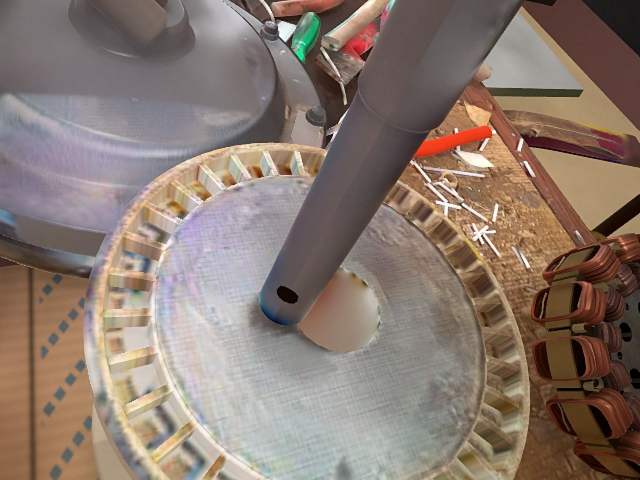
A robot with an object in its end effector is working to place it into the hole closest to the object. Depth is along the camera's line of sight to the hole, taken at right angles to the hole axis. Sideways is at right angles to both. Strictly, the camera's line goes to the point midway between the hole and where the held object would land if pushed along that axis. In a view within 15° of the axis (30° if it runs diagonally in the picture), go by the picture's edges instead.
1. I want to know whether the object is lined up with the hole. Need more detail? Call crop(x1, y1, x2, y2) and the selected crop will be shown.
crop(90, 100, 470, 480)
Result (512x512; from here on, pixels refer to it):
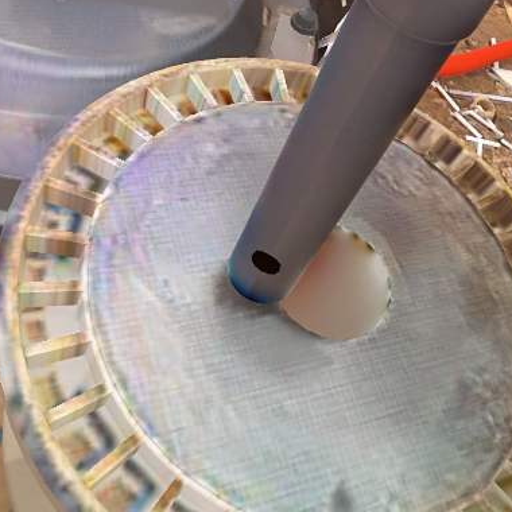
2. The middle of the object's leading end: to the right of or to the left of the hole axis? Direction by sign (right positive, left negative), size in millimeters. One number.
-12.2
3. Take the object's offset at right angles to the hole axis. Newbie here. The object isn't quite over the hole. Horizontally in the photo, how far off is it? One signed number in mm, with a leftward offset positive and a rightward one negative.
+12.2 mm
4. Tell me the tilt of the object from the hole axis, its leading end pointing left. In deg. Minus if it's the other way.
-0.8
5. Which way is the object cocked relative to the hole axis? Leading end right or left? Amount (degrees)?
0.8 degrees right
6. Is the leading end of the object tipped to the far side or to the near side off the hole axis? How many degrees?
0.1 degrees to the near side
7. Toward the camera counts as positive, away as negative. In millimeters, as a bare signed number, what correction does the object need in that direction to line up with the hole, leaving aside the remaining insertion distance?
-9.2
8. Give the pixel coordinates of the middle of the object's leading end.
x=261, y=272
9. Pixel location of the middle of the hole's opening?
x=331, y=277
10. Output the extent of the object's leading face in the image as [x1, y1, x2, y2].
[226, 242, 294, 304]
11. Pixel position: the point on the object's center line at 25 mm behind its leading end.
x=301, y=202
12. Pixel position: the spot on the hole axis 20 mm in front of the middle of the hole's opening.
x=371, y=226
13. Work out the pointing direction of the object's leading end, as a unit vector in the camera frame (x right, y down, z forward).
[-0.33, 0.58, 0.75]
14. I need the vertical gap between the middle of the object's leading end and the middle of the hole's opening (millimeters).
0.2
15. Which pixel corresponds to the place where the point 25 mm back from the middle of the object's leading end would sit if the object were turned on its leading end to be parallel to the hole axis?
x=303, y=203
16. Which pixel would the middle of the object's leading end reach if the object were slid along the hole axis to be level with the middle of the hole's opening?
x=261, y=273
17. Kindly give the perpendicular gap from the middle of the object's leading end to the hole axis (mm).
15.2
